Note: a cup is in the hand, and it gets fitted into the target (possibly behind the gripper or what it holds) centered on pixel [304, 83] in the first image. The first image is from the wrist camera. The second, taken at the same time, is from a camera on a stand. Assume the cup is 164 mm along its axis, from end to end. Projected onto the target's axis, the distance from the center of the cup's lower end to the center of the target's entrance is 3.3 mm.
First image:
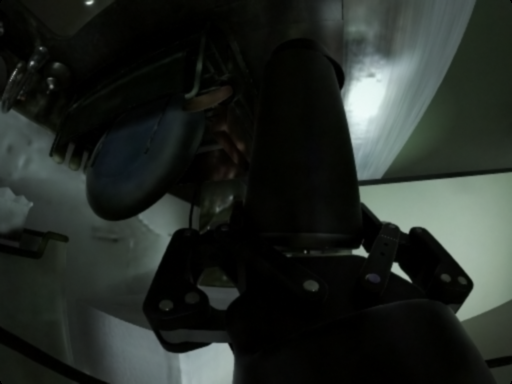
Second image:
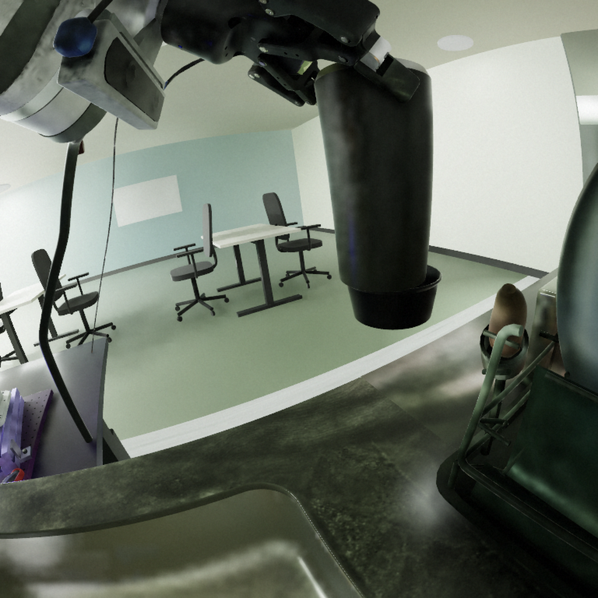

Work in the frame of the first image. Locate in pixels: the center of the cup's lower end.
(298, 76)
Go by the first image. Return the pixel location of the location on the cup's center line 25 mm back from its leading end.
(300, 94)
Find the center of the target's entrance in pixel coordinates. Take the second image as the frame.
(392, 273)
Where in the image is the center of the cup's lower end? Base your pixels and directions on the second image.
(382, 274)
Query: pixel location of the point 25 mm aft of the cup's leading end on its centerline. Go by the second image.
(382, 245)
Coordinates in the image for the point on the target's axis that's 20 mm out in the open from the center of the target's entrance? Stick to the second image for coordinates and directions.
(391, 250)
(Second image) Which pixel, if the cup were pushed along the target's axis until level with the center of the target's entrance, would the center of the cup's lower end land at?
(382, 278)
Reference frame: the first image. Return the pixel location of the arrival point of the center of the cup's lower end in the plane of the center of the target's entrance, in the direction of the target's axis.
(298, 74)
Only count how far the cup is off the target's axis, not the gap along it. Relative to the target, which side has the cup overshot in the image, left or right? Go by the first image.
Left
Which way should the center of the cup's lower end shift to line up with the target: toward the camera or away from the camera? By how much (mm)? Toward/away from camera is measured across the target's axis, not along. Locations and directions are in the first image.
15.0 mm away
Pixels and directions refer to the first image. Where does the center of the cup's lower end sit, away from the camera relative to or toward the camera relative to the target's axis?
toward
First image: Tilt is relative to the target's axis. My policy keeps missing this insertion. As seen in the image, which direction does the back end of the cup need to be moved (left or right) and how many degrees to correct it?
Right, 3.8 degrees
